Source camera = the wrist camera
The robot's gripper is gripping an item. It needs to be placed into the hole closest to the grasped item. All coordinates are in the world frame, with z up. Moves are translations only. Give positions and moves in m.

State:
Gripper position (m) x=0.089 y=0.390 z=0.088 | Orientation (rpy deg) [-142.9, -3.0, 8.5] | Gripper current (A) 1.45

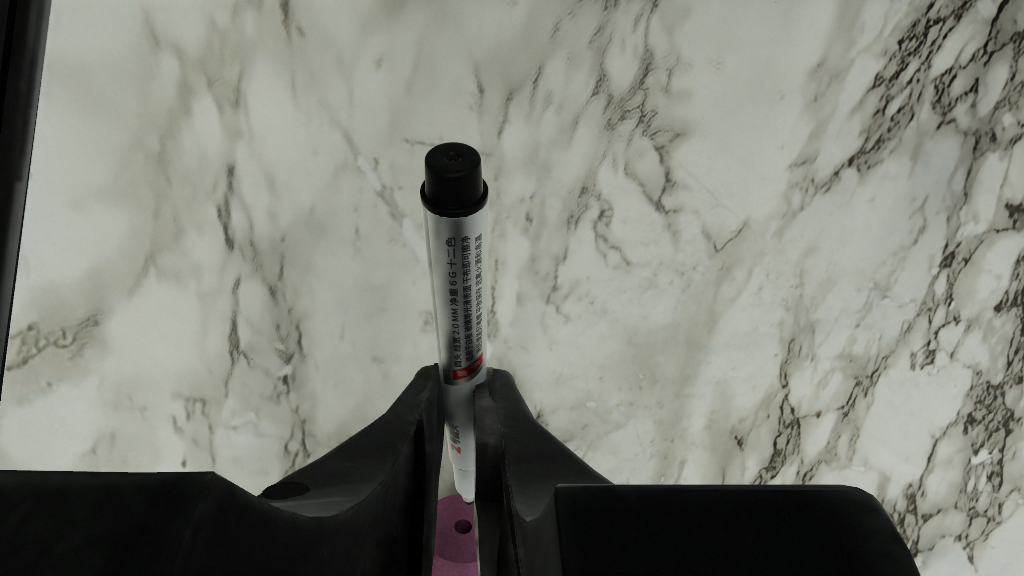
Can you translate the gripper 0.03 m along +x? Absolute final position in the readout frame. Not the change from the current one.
x=0.119 y=0.390 z=0.088
